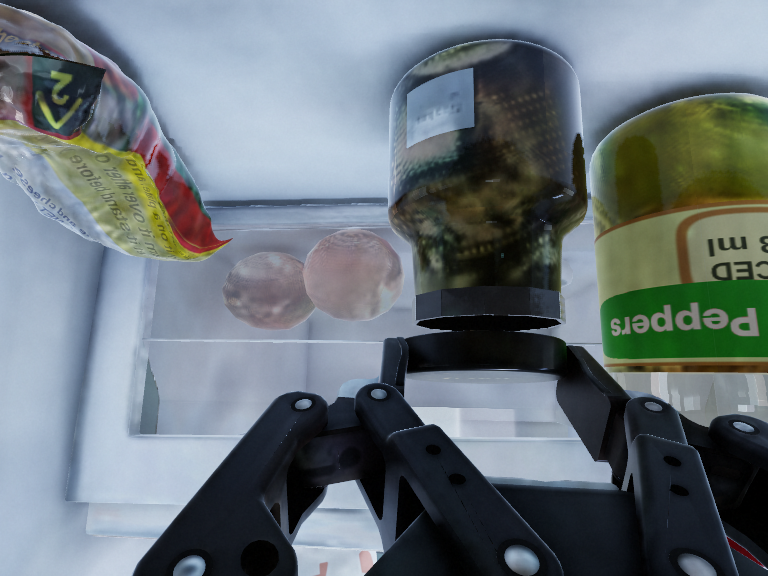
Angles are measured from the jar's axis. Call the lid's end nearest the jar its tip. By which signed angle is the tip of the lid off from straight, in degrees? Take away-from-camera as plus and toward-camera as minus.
+4°
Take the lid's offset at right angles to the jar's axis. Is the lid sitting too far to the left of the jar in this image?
Yes
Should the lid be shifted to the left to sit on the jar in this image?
No
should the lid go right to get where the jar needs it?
yes
